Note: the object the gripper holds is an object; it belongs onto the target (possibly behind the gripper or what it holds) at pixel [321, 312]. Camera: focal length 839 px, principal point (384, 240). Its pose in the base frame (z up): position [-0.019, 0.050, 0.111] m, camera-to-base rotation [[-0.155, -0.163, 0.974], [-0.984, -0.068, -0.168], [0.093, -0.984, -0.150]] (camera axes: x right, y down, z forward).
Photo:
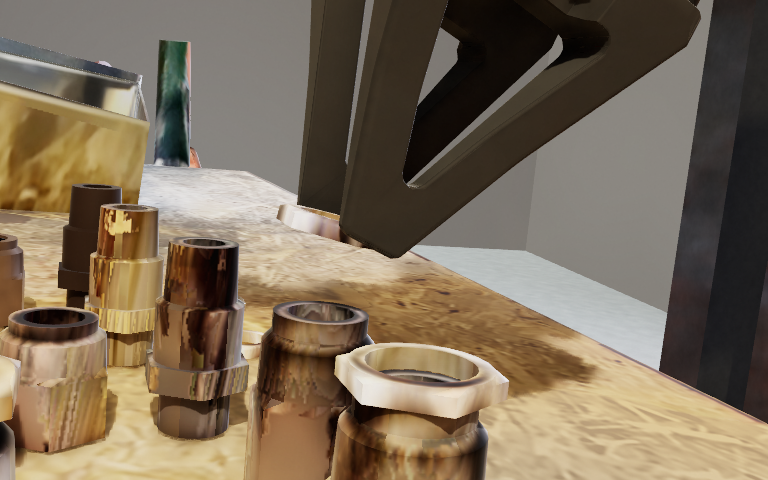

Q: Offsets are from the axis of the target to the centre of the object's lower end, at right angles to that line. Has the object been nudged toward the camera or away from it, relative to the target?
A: Away from it

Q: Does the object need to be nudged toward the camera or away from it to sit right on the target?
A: Toward it

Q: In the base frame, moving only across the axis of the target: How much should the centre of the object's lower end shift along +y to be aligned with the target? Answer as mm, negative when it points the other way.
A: 2.5

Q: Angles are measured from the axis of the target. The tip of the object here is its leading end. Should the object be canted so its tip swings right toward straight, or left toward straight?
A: Right

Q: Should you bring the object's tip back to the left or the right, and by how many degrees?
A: The right, 10.5°

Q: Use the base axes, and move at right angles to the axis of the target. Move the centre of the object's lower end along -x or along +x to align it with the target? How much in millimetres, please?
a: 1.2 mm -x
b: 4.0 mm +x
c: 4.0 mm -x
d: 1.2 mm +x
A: c

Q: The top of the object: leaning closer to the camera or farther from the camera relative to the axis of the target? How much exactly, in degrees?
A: Farther, 4.1 deg

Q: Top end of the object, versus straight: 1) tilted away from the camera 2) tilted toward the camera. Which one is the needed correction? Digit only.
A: 2

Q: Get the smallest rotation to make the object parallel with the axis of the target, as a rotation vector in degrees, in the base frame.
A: [-11, -3, 0]

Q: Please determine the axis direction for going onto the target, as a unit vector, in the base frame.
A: [0.00, 0.00, -1.00]

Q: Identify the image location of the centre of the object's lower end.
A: (337, 236)

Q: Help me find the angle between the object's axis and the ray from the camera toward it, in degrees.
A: 85.6 deg

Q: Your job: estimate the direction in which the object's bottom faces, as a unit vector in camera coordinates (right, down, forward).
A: [-0.27, 0.96, 0.07]

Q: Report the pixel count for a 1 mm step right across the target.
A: 4.5

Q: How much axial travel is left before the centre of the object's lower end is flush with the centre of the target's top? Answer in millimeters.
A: 16.5 mm
